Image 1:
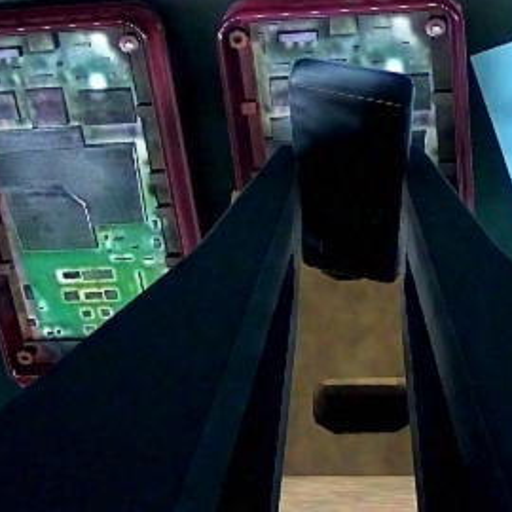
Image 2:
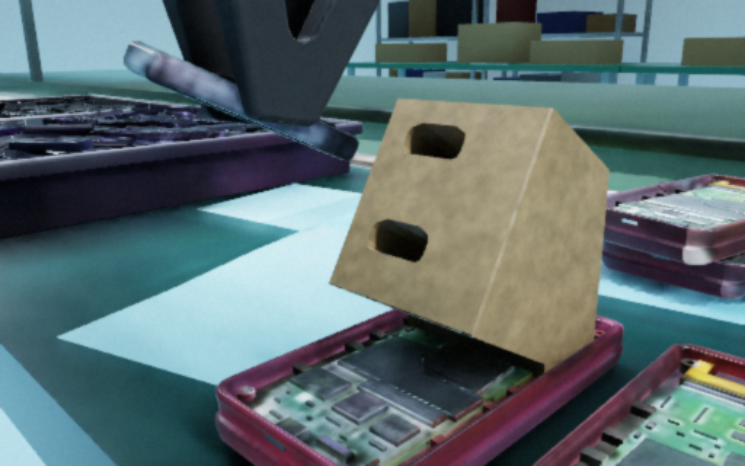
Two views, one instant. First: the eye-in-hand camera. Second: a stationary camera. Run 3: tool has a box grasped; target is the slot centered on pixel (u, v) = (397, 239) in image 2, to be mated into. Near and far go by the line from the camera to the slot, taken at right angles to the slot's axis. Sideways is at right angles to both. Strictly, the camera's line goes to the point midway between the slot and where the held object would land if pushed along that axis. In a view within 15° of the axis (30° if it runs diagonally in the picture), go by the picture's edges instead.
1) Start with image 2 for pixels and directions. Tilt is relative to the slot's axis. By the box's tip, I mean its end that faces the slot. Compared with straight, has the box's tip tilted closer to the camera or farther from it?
Closer to the camera.
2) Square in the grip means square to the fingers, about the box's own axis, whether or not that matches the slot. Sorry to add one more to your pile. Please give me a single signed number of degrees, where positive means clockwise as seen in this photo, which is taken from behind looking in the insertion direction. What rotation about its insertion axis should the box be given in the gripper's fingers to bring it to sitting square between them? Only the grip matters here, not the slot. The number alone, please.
-13
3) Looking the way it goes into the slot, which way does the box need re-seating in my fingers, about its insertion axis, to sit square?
Counterclockwise
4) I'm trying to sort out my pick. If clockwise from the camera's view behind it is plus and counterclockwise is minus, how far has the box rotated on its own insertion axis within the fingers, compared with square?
13°
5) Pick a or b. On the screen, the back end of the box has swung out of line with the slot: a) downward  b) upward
a
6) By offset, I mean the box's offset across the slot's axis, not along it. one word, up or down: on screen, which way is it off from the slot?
up
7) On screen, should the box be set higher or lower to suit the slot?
lower
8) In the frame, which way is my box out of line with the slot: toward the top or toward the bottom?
top
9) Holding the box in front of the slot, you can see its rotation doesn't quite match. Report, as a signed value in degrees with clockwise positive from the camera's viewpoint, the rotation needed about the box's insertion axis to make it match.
-12 degrees
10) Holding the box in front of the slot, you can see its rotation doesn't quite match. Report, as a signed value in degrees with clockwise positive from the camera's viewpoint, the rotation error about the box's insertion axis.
+12 degrees
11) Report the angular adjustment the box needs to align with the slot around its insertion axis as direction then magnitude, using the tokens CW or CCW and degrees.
CCW 12
